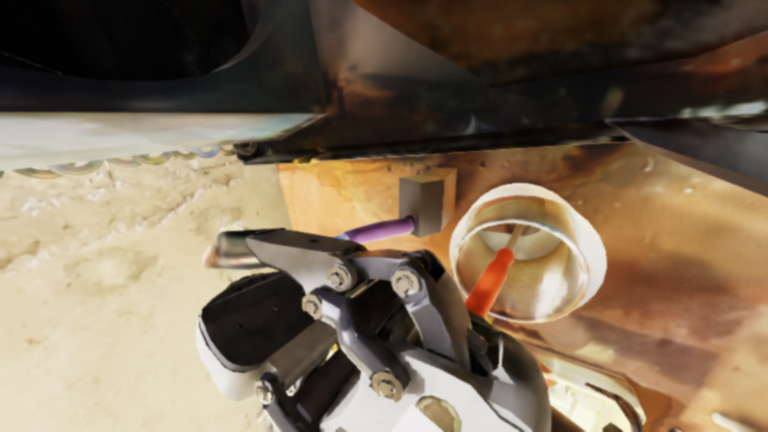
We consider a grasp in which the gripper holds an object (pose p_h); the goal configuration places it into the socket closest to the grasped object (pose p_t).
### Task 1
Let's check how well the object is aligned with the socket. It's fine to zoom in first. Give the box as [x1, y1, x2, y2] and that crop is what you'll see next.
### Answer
[340, 170, 440, 270]
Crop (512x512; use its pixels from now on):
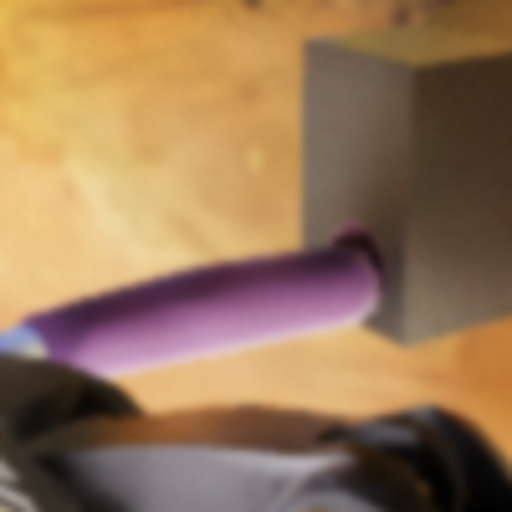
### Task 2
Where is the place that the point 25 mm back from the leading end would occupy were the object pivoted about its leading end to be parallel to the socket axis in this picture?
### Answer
(215, 317)
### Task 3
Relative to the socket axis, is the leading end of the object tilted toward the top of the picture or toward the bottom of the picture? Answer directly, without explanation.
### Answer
Down
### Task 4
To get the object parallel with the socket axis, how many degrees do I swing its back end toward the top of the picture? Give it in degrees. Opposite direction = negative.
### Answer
-3
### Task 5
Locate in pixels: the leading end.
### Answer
(347, 284)
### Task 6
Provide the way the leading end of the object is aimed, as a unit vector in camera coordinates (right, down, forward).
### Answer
[0.67, -0.08, 0.73]
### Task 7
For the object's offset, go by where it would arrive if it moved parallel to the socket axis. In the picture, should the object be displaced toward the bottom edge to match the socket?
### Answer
No
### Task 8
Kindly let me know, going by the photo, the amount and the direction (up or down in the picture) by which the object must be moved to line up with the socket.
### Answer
Up, 2.8 mm
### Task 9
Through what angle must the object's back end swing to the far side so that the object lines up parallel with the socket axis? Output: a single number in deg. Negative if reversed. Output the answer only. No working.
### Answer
17
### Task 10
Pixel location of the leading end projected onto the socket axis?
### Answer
(343, 267)
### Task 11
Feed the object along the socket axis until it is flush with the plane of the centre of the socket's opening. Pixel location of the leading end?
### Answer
(361, 281)
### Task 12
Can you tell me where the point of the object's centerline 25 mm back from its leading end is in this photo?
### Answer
(243, 303)
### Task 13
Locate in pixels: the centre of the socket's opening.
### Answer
(357, 264)
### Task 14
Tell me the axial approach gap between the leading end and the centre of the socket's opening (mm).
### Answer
2.9
